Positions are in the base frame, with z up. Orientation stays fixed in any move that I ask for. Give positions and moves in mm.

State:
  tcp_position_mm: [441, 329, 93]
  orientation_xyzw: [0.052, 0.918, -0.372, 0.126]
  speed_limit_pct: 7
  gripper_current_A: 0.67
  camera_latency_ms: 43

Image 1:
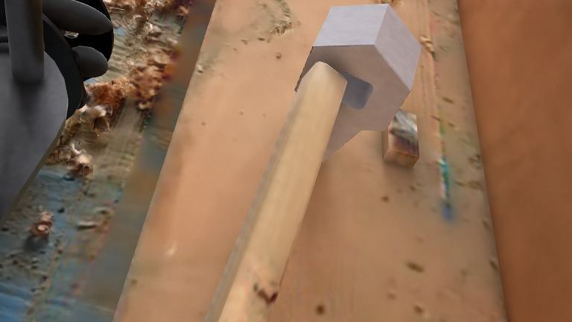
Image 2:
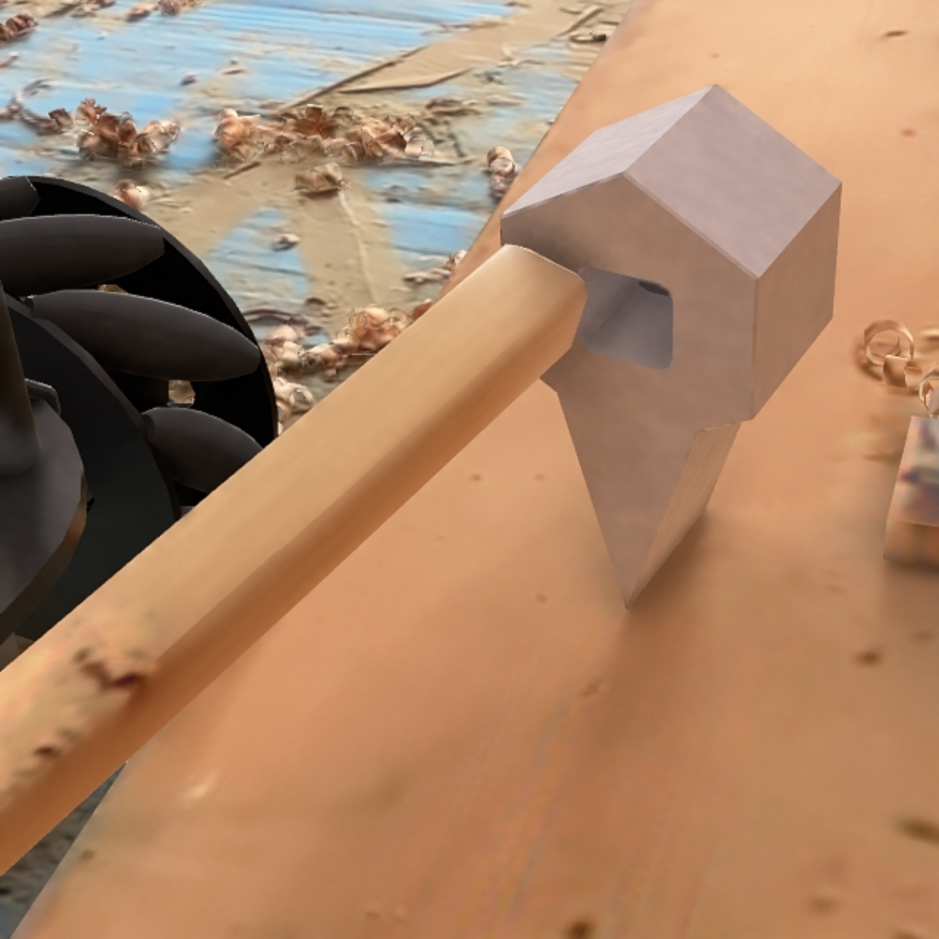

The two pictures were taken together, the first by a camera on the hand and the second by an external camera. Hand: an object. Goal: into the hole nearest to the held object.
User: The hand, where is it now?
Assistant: [441, 329, 93]
